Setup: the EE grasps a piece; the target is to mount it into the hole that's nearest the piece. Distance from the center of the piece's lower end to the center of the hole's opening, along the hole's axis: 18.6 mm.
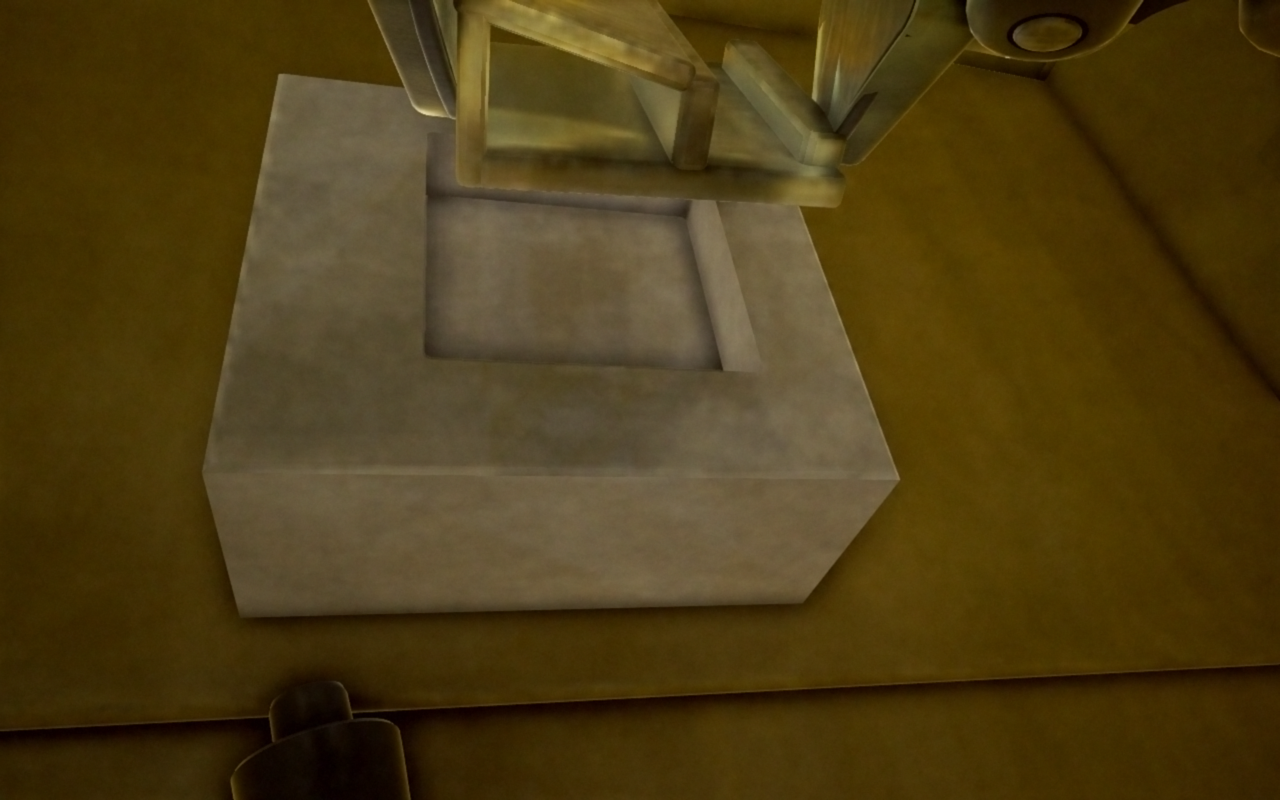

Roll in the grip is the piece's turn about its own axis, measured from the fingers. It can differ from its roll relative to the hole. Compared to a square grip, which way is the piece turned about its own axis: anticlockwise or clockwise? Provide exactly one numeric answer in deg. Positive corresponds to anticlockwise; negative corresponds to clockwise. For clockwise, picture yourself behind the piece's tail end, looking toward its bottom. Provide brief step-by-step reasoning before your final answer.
Across its bottom, its midline runs from (455, 118) to (785, 142)
Square in the fingers, that would run from (458, 109) to (791, 152)
So it's rolled about 10° anticlockwise
=> +10

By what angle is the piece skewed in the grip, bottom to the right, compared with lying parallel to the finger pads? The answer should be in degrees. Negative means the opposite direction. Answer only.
0

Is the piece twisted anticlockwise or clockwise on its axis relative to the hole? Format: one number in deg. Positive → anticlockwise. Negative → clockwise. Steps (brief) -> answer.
Across its bottom, its midline runs from (455, 118) to (785, 142)
Matched to the hole, that would run from (455, 120) to (784, 141)
So it's rolled about 1° clockwise
=> -1

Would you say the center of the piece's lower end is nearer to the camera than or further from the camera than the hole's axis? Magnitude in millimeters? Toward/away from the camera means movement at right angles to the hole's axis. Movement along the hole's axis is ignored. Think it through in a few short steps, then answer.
Bottom at (627, 131), hole at (584, 244)
Gap along the axis ≈ 18.6 mm
Pushed straight in, it lands at (599, 242)
Its miss has a component of 5.4 px further from the camera
Scale that way ≈ 4.67 px/mm
Offset = 5.4 / 4.67 = 1.2 mm
=> 1.2 mm further

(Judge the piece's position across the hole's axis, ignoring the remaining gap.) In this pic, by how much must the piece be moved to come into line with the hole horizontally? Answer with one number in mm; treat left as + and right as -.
+1.9 mm

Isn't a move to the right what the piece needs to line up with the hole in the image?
No

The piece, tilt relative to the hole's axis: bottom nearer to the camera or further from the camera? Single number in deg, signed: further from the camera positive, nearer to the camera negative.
-15

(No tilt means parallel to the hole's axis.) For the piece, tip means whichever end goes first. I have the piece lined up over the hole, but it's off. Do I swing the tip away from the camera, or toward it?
Away from the camera.

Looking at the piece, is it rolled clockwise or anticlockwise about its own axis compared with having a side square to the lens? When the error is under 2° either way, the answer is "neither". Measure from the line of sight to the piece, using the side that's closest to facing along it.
anticlockwise

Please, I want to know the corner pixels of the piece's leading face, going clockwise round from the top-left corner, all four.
(456, 67), (743, 91), (841, 211), (455, 189)

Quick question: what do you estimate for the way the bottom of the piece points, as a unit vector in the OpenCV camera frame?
[-0.13, 0.81, 0.57]

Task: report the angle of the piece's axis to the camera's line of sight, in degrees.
72
